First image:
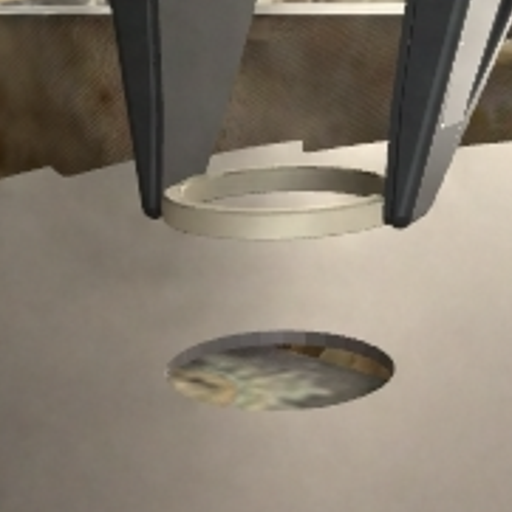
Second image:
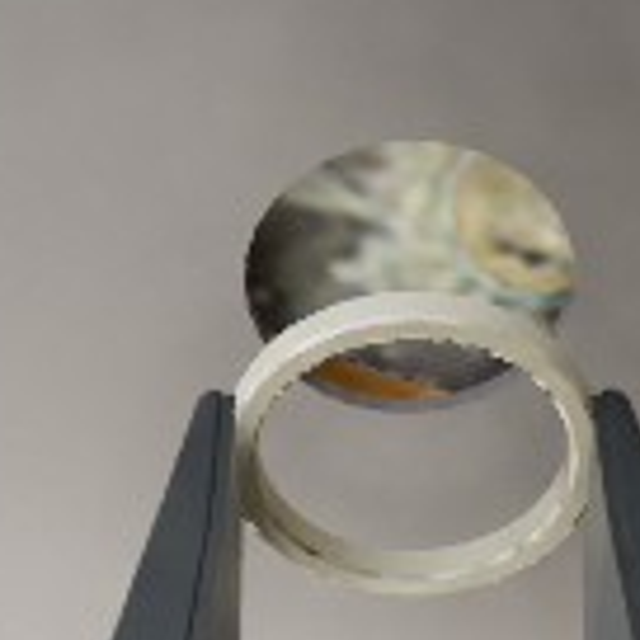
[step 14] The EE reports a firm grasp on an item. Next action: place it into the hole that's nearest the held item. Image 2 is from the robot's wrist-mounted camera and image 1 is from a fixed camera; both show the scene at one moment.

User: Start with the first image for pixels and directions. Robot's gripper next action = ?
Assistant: It's lined up and straight, so push it straight in.
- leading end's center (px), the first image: (280, 212)
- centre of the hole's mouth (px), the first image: (277, 367)
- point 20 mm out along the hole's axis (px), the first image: (278, 224)
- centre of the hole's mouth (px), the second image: (409, 283)
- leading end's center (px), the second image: (412, 437)
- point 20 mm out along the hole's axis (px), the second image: (414, 422)
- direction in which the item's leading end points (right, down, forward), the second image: [0.00, -0.55, 0.84]
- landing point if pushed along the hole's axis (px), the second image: (408, 285)
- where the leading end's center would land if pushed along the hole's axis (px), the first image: (279, 367)

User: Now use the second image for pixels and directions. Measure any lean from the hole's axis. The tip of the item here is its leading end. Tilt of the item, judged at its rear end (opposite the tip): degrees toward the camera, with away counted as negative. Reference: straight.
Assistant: -2°

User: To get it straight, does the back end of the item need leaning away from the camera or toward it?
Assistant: Toward the camera

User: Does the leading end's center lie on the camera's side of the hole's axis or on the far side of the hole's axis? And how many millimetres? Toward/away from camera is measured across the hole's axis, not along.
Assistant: 0 mm
